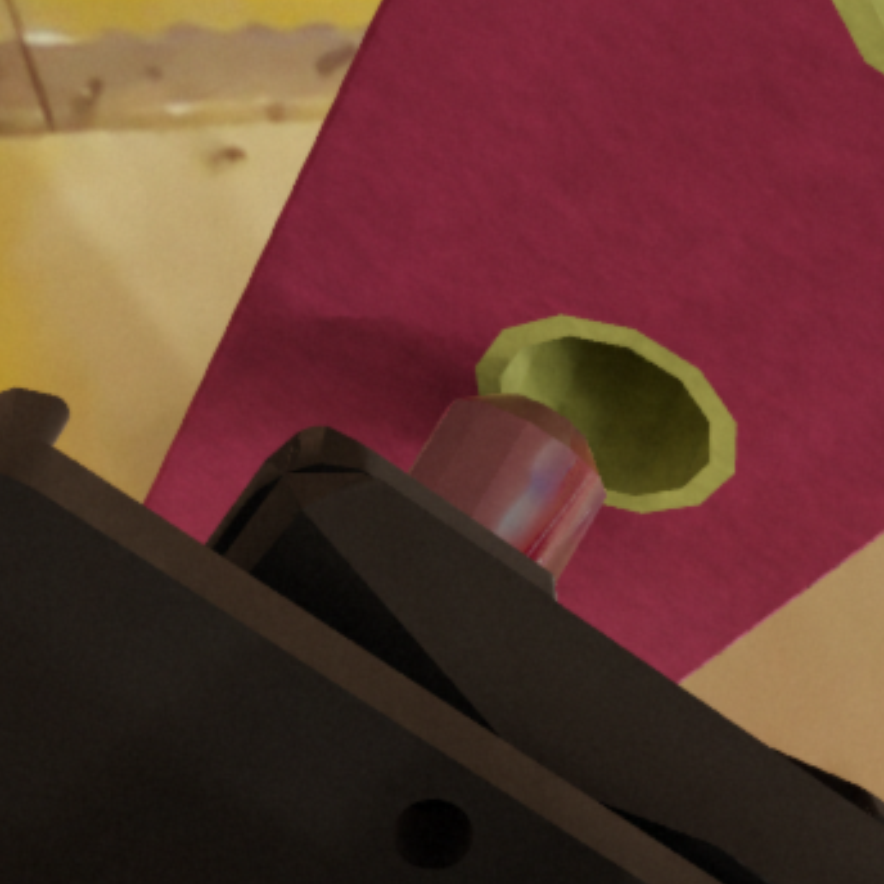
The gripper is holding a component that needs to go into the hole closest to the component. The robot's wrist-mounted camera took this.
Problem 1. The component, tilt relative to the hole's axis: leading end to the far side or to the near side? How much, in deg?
near side, 19.8 deg
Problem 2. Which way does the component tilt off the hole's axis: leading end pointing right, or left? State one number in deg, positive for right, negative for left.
5.1
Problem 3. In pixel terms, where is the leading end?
[543, 422]
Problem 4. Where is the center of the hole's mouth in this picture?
[603, 419]
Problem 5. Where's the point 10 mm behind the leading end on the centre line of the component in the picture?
[499, 496]
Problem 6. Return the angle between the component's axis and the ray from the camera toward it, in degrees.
72.4 deg
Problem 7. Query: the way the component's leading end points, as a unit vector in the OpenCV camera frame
[0.51, -0.85, 0.15]
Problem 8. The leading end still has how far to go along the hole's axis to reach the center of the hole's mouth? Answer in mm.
4.5 mm
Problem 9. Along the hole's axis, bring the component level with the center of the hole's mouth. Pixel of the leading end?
[557, 395]
